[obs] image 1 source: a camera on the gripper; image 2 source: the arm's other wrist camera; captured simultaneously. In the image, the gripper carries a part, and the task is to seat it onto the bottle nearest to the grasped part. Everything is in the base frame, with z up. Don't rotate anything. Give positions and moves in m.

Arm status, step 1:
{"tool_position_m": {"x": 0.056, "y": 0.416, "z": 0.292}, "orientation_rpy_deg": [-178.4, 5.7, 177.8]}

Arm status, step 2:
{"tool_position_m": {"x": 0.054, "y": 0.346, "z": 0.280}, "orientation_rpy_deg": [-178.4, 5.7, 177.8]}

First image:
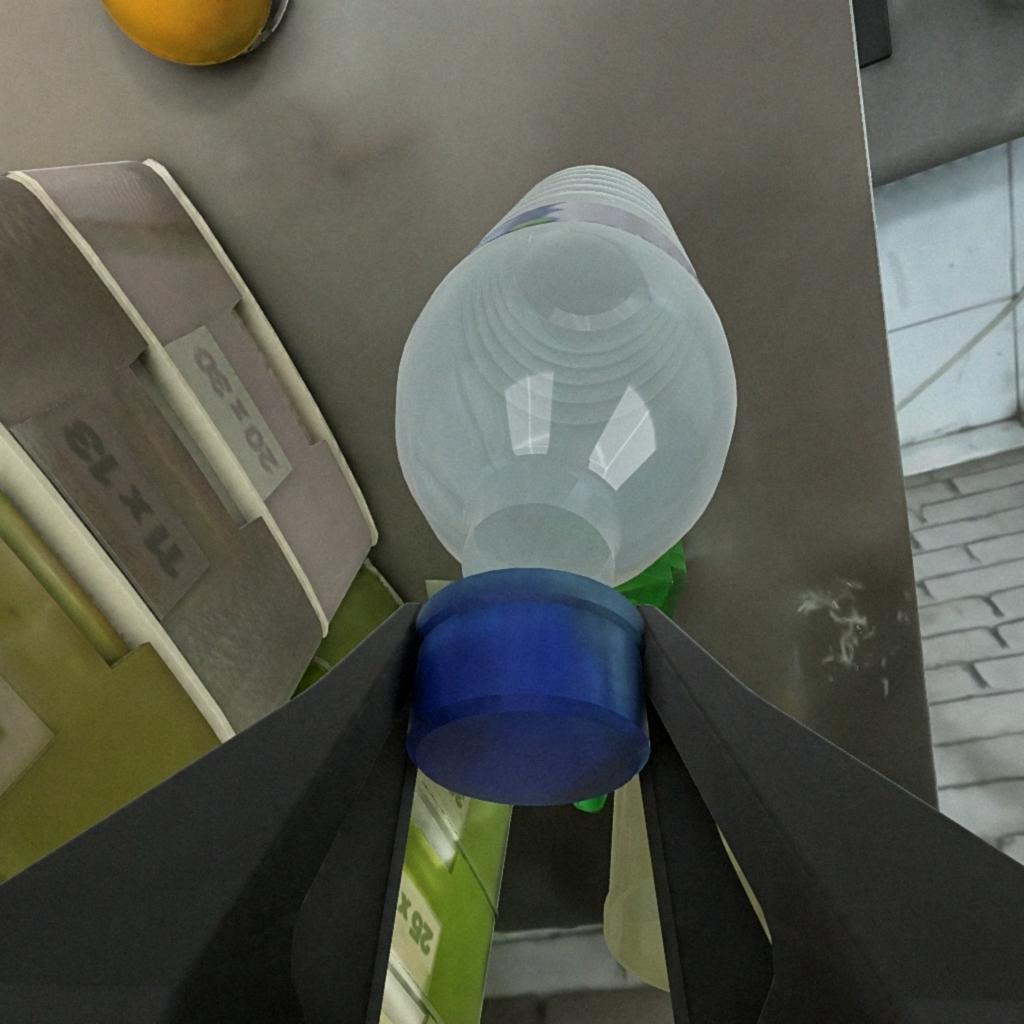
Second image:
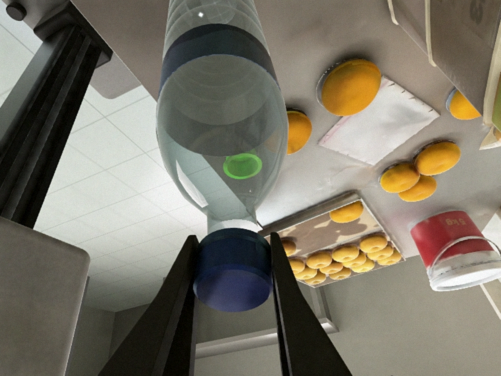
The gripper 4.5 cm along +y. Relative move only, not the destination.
{"x": 0.000, "y": 0.045, "z": 0.000}
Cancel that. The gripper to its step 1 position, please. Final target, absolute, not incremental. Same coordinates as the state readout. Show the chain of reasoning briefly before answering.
Now at {"x": 0.054, "y": 0.346, "z": 0.280}
Move by {"x": 0.002, "y": 0.070, "z": 0.012}
x: 0.054 + 0.002 = 0.056
y: 0.346 + 0.070 = 0.416
z: 0.280 + 0.012 = 0.292
Answer: {"x": 0.056, "y": 0.416, "z": 0.292}
